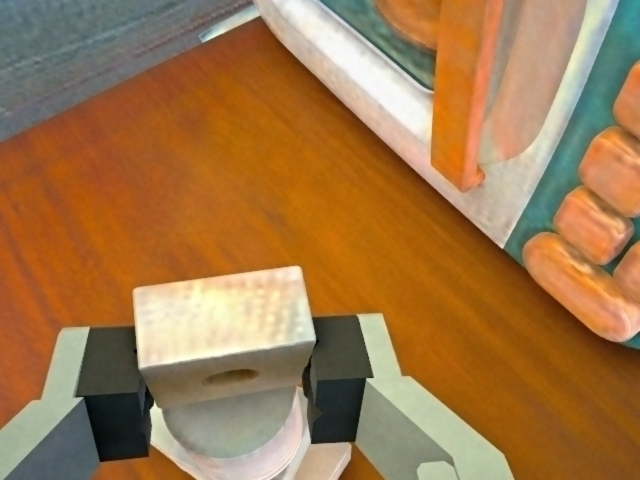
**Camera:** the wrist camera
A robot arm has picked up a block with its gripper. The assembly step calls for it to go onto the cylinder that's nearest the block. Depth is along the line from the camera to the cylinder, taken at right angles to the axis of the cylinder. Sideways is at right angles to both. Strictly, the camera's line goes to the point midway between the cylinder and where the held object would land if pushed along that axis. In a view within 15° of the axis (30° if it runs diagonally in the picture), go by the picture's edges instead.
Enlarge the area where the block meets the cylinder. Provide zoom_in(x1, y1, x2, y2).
zoom_in(70, 140, 410, 480)
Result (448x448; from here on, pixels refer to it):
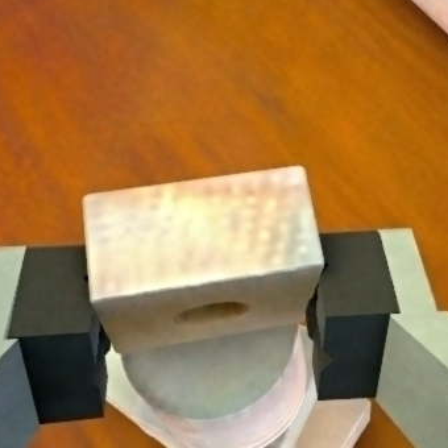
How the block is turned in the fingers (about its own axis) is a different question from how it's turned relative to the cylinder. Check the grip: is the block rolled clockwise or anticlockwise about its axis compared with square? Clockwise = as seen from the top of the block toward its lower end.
anticlockwise
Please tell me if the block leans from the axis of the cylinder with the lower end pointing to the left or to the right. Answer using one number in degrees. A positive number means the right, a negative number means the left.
-6
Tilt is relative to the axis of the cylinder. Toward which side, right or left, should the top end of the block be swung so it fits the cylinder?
left
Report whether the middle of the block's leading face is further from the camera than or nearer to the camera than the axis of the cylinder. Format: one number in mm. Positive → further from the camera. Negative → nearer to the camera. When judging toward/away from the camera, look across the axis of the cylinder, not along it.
+4
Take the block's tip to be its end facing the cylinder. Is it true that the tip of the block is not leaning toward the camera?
Yes
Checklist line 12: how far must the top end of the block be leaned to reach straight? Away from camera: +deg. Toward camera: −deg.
7°
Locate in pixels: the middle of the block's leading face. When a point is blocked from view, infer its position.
(206, 293)
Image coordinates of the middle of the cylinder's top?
(208, 328)
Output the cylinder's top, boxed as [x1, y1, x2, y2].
[118, 246, 297, 421]
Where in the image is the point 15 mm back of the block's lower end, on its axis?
(204, 263)
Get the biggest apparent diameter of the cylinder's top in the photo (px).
186 px
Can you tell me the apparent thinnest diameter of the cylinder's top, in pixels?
170 px
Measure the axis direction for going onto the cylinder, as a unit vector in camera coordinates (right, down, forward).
[0.02, 0.52, 0.85]
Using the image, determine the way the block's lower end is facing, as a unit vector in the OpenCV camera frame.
[-0.12, 0.46, 0.88]
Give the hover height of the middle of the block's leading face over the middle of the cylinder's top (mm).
5 mm
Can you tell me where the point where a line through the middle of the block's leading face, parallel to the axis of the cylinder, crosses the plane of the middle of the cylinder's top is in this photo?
(210, 304)
